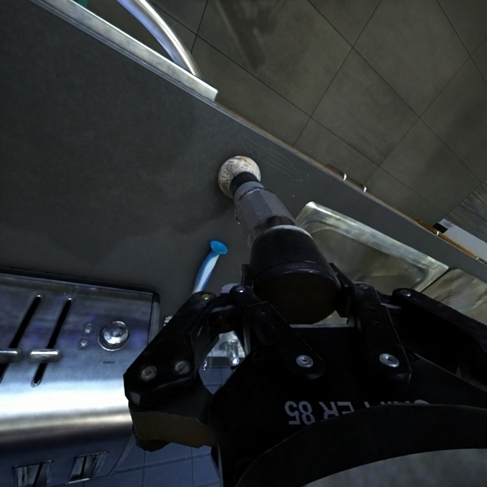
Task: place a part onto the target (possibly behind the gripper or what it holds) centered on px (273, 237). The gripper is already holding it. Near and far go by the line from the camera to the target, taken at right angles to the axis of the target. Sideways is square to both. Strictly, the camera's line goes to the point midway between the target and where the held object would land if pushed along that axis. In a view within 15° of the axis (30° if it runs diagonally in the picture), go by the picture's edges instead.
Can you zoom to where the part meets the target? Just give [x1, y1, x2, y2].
[170, 170, 340, 340]
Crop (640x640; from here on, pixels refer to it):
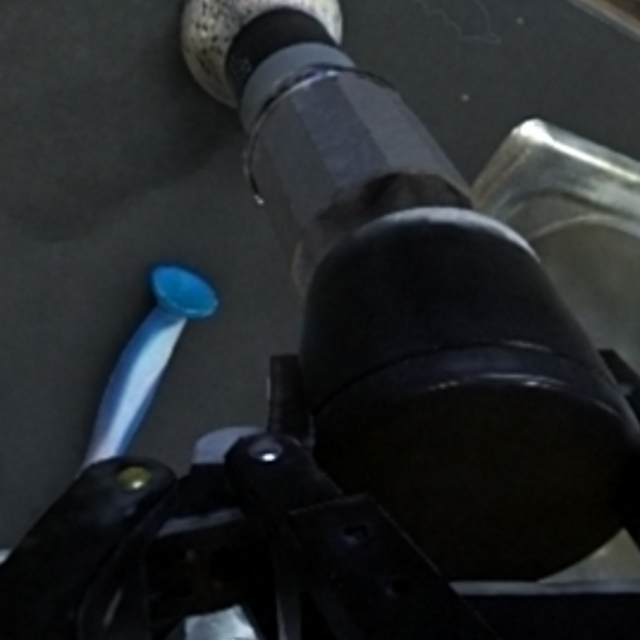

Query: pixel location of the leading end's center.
(422, 302)

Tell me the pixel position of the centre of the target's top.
(388, 252)

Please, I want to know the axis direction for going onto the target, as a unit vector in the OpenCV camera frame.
[-0.23, -0.61, 0.76]

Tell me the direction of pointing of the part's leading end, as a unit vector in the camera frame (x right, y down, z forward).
[0.00, -0.63, 0.78]

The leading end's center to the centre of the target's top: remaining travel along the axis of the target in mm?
28.5 mm

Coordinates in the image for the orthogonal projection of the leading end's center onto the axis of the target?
(431, 329)

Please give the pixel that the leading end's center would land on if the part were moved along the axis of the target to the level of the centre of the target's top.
(378, 226)

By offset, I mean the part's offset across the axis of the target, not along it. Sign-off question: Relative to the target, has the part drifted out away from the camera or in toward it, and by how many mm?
In toward the camera, 9.0 mm

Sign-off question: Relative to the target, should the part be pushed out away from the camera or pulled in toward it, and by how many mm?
Out away from the camera, 9.0 mm

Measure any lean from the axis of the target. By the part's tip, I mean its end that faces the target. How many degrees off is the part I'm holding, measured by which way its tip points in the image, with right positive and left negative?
11°

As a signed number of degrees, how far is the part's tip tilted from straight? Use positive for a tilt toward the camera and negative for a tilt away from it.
-6°
